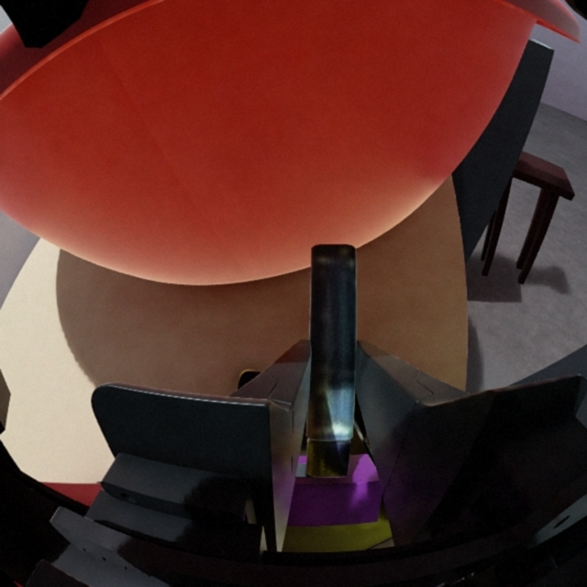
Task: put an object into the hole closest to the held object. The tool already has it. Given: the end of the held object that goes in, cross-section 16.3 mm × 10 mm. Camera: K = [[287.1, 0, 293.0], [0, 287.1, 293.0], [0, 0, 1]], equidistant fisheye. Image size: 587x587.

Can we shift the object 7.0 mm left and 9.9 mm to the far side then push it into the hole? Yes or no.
No. Tilt the object's back end 3 deg to the near side, pivoting on its leading end. Roll it 7 deg counterclockwise, as seen from its back end. Then make that move, and guide it straight in.
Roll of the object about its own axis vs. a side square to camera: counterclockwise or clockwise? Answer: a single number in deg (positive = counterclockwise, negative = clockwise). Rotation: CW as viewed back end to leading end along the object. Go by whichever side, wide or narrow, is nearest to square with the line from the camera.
1
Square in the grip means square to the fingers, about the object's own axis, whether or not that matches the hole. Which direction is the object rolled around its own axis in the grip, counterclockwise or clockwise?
Clockwise
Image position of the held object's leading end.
(327, 473)
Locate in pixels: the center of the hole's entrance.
(310, 470)
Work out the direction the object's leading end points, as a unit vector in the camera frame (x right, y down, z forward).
[-0.03, 0.99, -0.16]
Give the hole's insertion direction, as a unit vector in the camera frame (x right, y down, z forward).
[-0.02, 0.99, -0.12]
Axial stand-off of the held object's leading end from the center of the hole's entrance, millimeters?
4.1 mm
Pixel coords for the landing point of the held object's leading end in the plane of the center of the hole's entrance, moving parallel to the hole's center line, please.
(326, 481)
